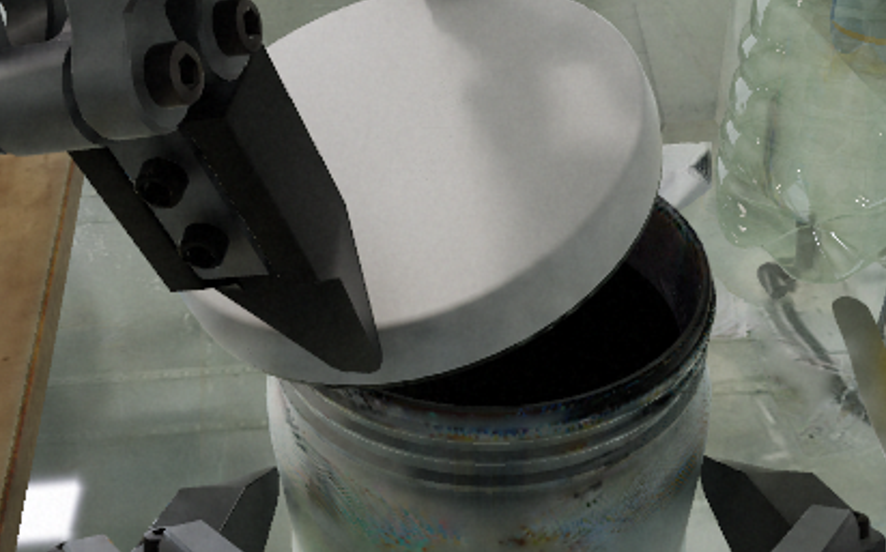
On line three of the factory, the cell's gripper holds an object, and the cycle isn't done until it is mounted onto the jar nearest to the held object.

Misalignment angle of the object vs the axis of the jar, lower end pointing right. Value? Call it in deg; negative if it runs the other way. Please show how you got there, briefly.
Lower end at [412, 181]
10 mm back along its center line: [395, 140]
If it were straight, that would be at [409, 132]
The difference has a component of 13.9 px left
At about 5.86 px/mm, that's 13.9 / 5.86 = 2.4 mm
Its top leans asin(2.4 / 10) = 14° that way, so its lower end points right
Final answer: +14
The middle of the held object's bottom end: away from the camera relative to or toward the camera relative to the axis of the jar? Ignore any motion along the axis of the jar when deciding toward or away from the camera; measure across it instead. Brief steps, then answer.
Lower end at [412, 181], jar at [486, 256]
Gap along the axis ≈ 21.5 mm
Pushed straight on, it lands at [416, 278]
Its miss has a component of 21.1 px toward the camera
Scale that way ≈ 3.14 px/mm
Offset = 21.1 / 3.14 = 6.7 mm
Final answer: toward
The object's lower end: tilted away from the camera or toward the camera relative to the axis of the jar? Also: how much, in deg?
away, 11°
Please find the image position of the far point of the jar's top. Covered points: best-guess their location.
[479, 145]
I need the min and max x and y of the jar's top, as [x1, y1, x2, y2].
[264, 145, 711, 413]
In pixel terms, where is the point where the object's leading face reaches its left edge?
[183, 228]
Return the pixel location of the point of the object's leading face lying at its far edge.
[404, 38]
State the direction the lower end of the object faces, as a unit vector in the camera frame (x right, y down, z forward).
[0.26, 0.69, 0.67]
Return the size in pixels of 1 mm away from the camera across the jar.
3.1
